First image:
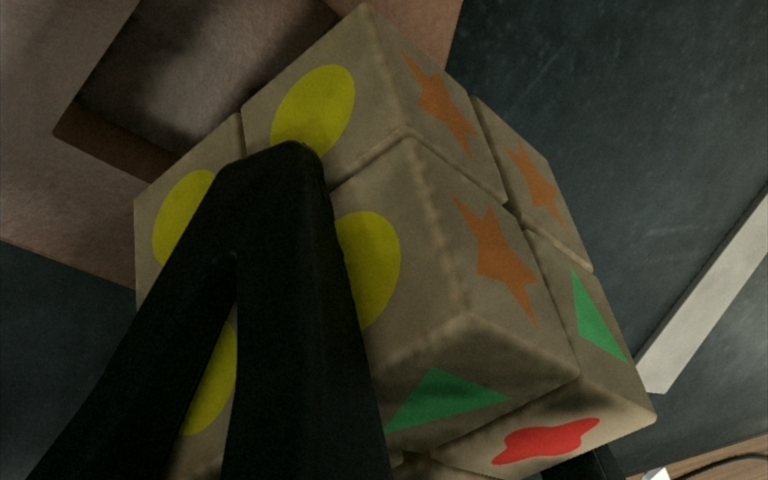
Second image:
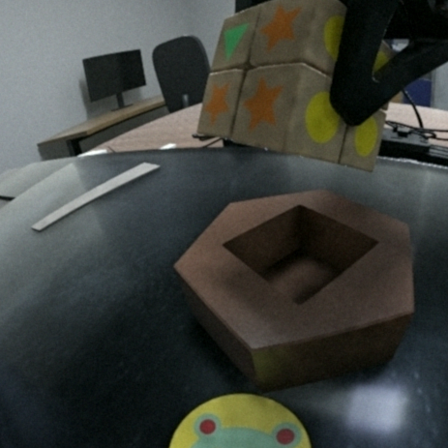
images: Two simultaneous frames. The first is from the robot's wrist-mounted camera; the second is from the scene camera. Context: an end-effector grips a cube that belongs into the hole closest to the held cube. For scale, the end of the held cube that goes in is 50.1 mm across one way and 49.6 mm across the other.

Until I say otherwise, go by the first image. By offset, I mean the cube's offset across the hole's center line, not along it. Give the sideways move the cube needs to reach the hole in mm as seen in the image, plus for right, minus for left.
-4.9 mm

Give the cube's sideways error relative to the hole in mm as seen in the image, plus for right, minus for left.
+4.9 mm

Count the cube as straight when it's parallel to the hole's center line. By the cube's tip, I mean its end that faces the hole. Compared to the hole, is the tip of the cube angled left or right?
Right.

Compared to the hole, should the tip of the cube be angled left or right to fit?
Left.

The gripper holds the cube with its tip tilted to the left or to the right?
The tip is tilted to the right.

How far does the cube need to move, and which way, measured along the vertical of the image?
2.0 mm toward the bottom

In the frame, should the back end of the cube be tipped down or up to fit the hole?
up

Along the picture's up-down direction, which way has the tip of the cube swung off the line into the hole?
Upward

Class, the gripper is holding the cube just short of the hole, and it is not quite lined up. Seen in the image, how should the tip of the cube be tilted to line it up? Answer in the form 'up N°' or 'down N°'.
down 18.2°
